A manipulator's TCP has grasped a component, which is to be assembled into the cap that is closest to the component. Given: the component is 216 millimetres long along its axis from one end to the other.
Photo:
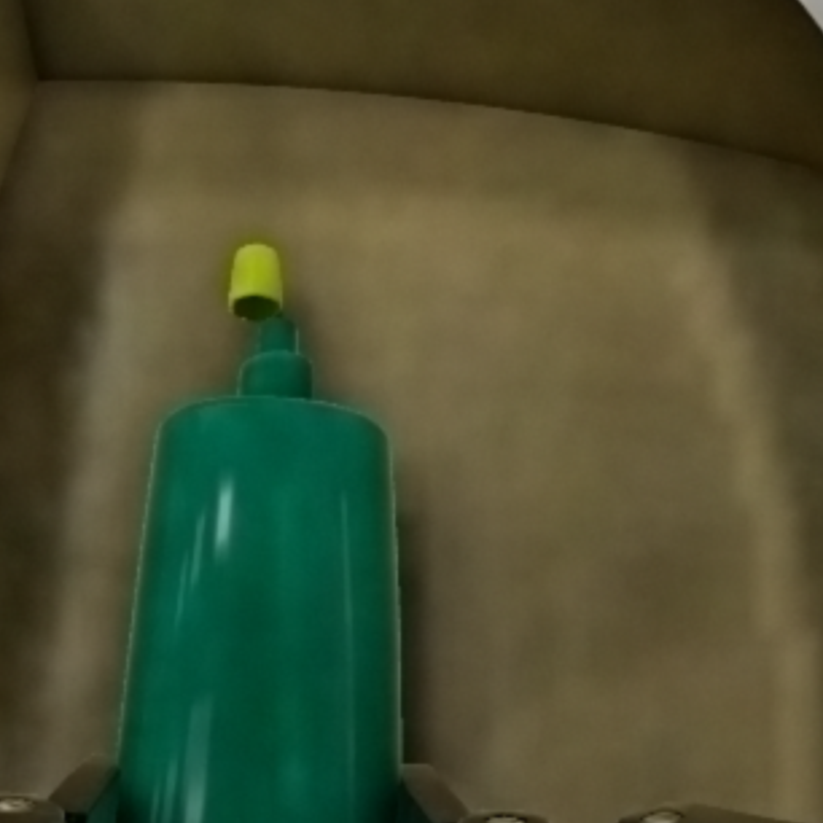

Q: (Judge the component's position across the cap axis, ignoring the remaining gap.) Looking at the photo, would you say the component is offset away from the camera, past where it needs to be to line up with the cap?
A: Yes

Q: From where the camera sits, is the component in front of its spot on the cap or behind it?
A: behind

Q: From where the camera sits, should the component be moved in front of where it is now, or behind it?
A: in front

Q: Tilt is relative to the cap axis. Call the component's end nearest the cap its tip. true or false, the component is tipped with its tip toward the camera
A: false

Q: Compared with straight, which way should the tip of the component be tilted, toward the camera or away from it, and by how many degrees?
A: Toward the camera, 7°

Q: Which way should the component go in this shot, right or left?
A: It should go left.
